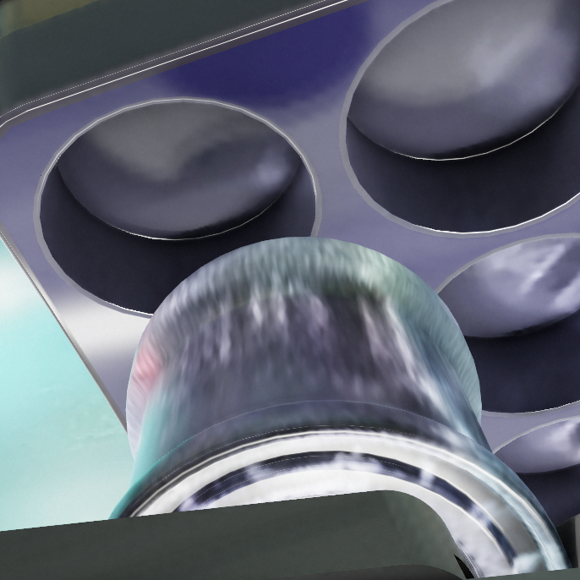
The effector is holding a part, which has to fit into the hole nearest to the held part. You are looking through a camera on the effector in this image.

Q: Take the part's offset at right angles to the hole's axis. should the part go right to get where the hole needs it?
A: no

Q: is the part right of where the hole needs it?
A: yes

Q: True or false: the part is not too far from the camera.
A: True

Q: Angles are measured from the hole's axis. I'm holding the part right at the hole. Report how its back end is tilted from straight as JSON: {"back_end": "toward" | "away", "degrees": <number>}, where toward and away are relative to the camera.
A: {"back_end": "toward", "degrees": 19}
